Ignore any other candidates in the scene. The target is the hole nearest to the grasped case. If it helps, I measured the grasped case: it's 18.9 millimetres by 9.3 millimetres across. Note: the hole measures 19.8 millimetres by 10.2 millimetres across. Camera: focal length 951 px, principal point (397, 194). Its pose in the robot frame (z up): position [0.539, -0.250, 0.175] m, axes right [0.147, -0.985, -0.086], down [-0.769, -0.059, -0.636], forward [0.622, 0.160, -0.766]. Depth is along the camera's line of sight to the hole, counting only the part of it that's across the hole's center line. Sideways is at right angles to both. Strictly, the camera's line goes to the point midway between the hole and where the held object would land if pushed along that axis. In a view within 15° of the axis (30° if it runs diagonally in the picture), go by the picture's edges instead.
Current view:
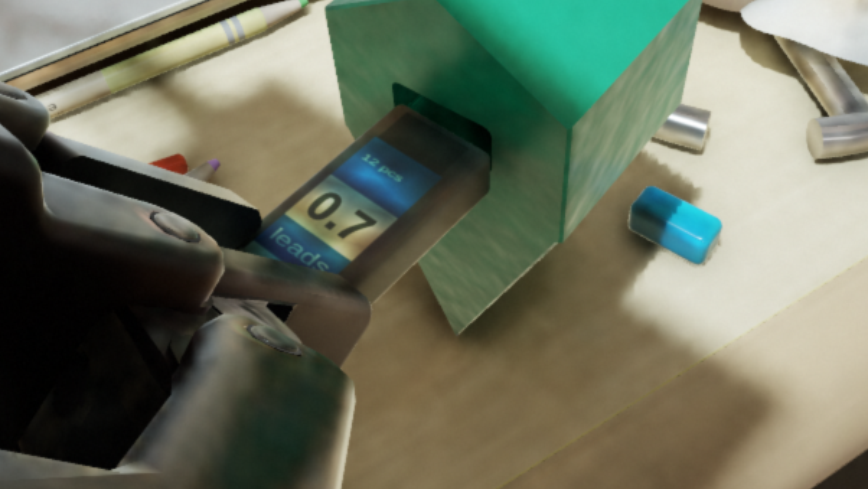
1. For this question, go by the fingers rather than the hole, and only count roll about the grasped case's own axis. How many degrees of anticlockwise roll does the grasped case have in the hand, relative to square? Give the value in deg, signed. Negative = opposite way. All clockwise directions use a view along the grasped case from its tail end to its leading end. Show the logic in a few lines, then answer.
Across its leading end, its midline runs from (402, 118) to (494, 172)
Square in the fingers, that would run from (402, 118) to (494, 172)
So it's rolled about 0°
Answer: 0
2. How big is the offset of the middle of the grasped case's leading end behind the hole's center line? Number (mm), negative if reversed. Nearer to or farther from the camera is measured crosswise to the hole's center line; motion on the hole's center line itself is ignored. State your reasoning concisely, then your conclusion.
Leading end at (446, 144), hole at (441, 126)
Gap along the axis ≈ 2.5 mm
Pushed straight in, it lands at (456, 135)
Its miss has a component of 5.0 px toward the viewer
Scale that way ≈ 3.32 px/mm
Offset = 5.0 / 3.32 = 1.5 mm
Answer: -1.5
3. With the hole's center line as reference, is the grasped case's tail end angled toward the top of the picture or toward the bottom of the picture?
up
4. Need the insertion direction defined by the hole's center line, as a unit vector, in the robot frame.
[0.86, -0.51, 0.00]
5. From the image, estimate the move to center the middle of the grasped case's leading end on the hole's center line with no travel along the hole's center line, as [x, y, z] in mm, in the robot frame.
[1.5, 2.6, 0.1]
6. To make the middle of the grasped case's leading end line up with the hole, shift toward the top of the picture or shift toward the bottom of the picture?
up
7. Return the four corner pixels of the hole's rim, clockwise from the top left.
(391, 79), (491, 130), (492, 174), (396, 123)
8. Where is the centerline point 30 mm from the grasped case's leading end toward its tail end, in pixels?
(312, 265)
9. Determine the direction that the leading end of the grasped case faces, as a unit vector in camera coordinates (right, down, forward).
[0.67, -0.60, 0.44]
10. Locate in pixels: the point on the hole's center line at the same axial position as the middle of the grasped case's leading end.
(431, 136)
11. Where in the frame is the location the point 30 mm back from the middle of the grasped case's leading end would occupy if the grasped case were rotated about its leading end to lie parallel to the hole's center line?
(319, 272)
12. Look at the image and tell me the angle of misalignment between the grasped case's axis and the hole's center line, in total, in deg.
3°
